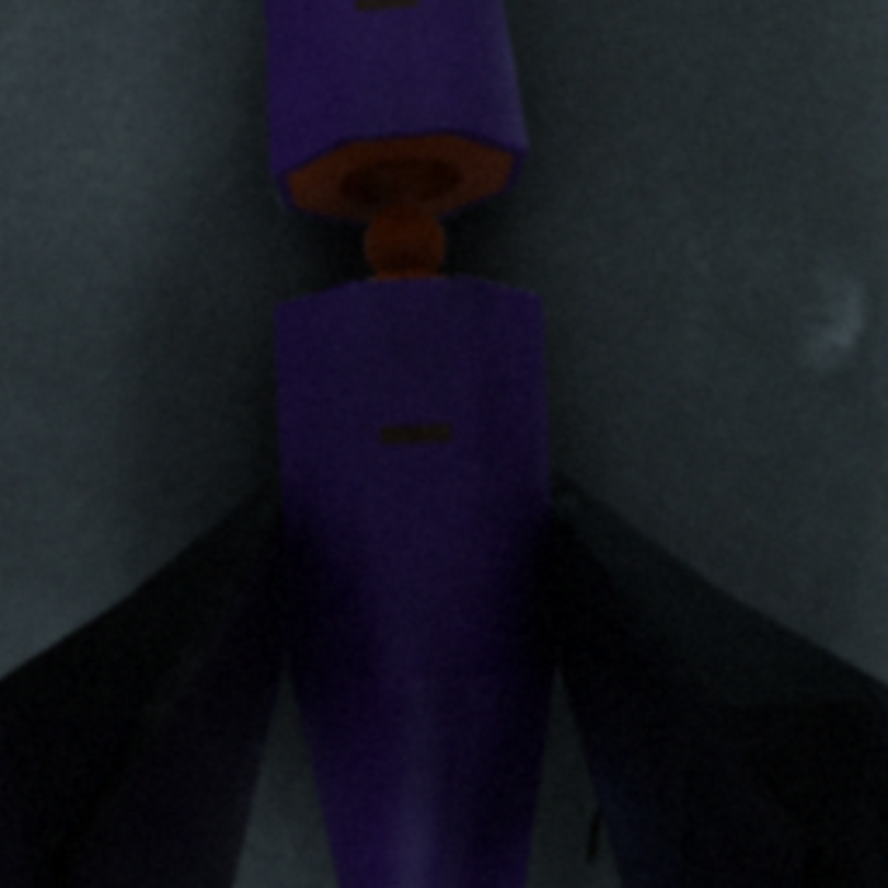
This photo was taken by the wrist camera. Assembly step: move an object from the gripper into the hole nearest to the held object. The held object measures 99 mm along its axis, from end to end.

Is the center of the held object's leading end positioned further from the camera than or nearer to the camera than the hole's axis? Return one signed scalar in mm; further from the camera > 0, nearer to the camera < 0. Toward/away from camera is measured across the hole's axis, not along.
0.4

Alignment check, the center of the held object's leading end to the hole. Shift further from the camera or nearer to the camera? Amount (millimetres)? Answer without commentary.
nearer, 0.4 mm

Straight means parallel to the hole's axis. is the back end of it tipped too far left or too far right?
left

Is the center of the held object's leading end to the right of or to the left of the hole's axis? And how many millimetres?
0.0 mm
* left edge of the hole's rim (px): (339, 188)
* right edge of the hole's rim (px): (460, 175)
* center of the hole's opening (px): (400, 181)
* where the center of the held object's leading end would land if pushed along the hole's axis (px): (400, 182)
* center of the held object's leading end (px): (403, 206)

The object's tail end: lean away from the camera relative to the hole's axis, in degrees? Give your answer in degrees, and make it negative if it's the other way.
-1
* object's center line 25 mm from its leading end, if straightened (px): (421, 386)
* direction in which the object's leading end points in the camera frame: [-0.04, -0.97, 0.25]
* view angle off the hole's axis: 70°

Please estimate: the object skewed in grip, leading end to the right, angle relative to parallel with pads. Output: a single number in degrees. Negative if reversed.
-1
